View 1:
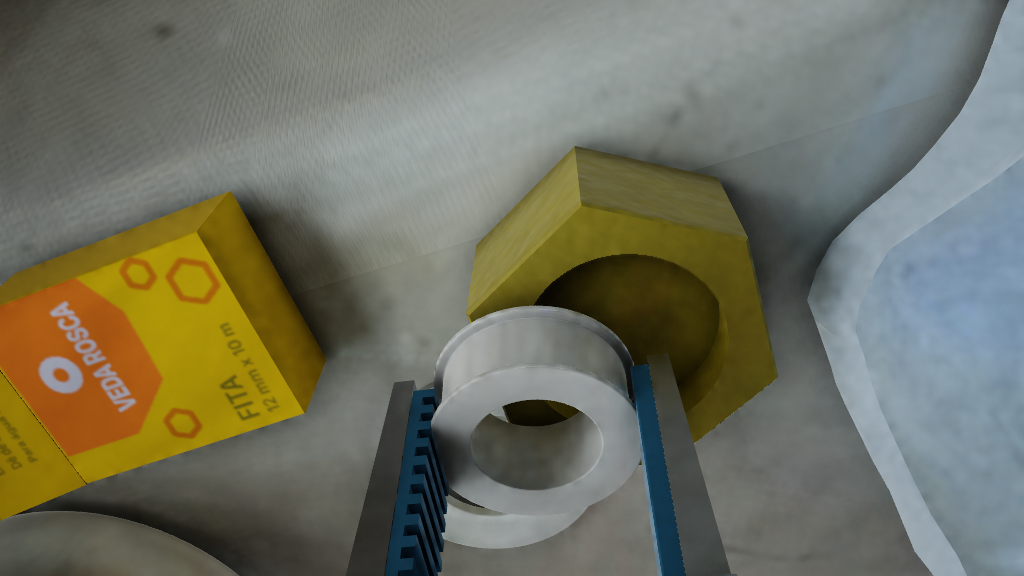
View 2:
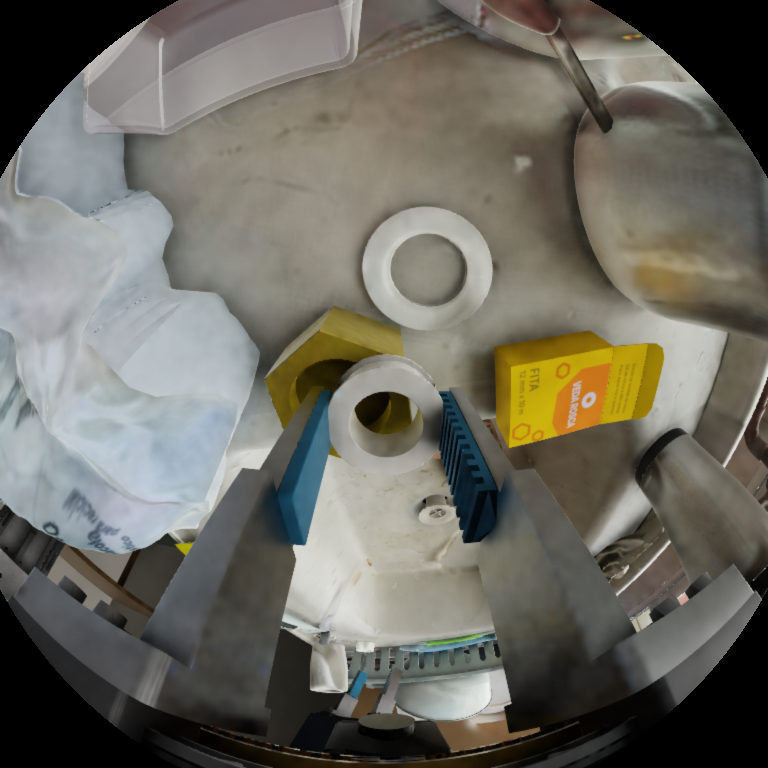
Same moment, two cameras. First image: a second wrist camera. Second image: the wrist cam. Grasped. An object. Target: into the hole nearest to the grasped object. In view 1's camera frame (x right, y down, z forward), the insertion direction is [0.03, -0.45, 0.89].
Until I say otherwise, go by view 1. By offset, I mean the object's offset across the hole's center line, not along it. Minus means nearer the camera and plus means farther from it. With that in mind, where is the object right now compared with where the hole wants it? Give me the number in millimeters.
+3.9 mm
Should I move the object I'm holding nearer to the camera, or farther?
I should move it nearer.
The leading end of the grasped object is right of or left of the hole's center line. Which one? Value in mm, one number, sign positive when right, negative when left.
-16.8
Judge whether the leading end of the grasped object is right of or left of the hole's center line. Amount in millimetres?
16.8 mm left
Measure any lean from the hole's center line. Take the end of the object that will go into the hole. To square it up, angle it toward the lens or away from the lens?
Away from the lens
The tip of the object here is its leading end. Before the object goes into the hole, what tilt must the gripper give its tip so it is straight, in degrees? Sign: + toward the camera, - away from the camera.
-11°
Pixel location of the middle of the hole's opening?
(624, 347)
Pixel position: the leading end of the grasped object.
(534, 383)
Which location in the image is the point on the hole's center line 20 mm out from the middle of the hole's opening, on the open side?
(634, 410)
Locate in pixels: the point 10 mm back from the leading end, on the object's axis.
(535, 423)
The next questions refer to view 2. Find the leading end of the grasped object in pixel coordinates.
(386, 405)
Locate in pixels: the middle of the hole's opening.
(339, 405)
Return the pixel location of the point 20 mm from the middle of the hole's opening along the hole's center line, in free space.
(331, 441)
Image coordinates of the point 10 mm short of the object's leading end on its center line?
(386, 418)
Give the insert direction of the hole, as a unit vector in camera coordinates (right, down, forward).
[0.00, -0.50, 0.87]
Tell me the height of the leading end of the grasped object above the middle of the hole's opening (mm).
4.0
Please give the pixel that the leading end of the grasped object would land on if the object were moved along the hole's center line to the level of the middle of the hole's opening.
(386, 399)
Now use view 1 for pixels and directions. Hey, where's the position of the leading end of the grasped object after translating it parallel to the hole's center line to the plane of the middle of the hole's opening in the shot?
(534, 371)
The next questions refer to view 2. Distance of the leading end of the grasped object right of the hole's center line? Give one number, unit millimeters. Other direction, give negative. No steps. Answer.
16.5
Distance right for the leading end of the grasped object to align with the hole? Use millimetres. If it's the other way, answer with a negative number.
-16.5
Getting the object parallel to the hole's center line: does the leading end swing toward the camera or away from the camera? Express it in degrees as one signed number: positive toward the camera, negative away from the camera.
11
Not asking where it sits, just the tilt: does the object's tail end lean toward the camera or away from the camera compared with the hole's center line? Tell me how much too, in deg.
11° toward
